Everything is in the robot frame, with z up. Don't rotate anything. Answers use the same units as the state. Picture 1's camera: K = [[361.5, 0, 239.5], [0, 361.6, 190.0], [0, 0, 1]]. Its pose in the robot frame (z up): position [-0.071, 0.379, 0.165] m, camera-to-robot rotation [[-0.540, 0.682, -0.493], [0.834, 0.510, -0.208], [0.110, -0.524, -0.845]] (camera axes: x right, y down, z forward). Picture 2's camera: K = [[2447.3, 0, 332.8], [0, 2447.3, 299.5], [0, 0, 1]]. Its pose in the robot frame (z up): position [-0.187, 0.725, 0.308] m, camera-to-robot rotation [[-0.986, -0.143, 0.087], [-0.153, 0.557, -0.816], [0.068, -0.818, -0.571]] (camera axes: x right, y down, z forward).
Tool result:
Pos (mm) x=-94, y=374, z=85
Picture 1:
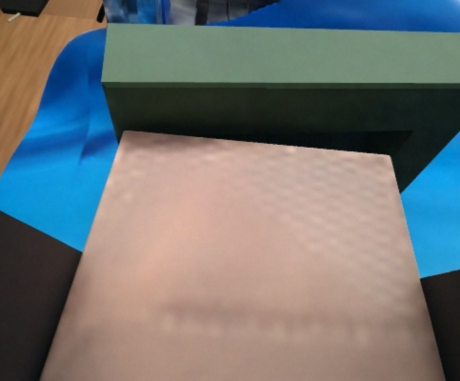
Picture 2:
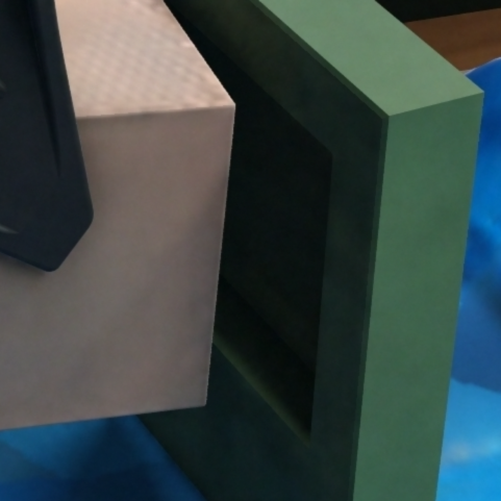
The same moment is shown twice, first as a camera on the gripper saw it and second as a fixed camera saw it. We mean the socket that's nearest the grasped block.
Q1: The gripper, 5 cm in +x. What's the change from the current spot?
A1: x=50, y=0, z=0

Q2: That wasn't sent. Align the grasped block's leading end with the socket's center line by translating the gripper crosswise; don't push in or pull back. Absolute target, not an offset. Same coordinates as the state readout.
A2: x=-101, y=383, z=80
